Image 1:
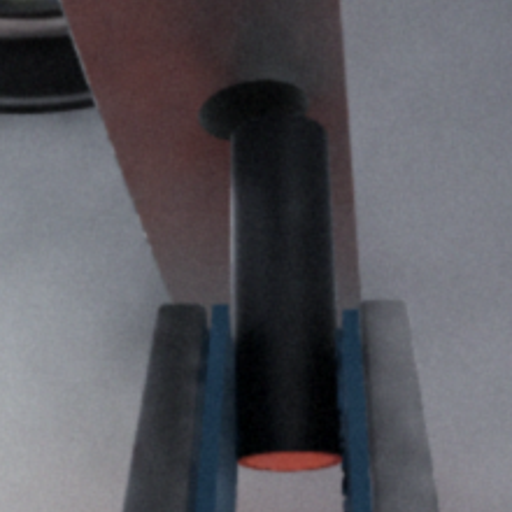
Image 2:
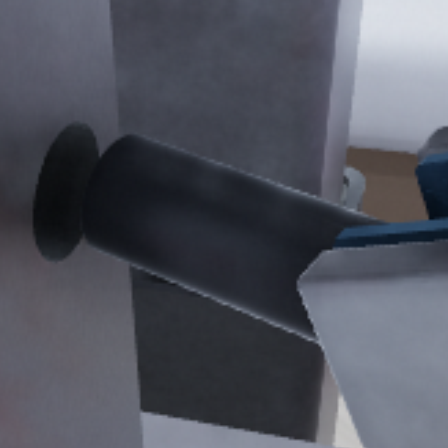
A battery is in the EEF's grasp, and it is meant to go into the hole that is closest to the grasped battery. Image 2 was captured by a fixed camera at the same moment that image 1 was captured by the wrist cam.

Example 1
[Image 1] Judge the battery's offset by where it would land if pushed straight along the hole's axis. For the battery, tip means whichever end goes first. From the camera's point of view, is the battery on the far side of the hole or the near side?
The far side
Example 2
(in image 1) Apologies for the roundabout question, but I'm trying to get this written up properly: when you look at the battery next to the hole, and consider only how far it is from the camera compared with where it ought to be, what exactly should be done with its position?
Move it closer to the camera
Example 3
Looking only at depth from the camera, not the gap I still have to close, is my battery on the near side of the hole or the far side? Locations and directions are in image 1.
It's on the far side.
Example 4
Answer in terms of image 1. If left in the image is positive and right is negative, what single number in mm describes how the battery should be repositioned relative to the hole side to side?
+3.3 mm
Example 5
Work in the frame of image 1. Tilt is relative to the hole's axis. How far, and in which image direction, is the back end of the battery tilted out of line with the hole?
8° to the left
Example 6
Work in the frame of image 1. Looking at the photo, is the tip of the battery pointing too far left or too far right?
It's pointing too far right.
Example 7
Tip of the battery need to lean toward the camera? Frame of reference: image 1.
No
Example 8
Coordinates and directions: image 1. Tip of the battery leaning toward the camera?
Yes
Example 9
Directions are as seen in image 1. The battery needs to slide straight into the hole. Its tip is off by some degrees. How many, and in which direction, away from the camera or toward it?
4 degrees, toward the camera.
